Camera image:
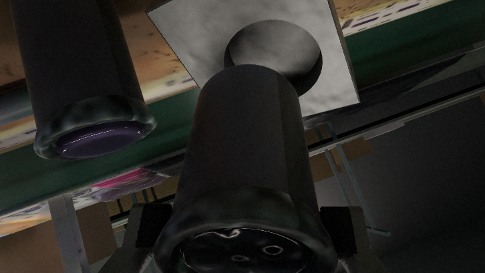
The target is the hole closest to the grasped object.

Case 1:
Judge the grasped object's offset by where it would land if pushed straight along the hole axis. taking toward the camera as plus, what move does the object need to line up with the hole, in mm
+13 mm

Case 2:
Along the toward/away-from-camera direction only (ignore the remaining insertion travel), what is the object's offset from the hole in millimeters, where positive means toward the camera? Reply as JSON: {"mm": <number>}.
{"mm": -13}

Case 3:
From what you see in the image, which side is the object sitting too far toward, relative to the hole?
The left

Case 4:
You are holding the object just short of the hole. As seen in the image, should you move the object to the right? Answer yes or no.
Yes

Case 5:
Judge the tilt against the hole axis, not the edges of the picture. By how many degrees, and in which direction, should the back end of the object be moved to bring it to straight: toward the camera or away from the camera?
5°, away from the camera

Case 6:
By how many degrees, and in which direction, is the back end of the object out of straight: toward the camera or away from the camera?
5°, toward the camera

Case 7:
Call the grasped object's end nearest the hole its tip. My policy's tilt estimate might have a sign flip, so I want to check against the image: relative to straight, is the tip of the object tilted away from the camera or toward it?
The tip is tilted away from the camera.

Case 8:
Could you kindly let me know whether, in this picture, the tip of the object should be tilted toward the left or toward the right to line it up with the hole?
The tip should be tilted toward the right.

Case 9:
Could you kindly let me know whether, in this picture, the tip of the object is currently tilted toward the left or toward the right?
The tip is tilted toward the left.
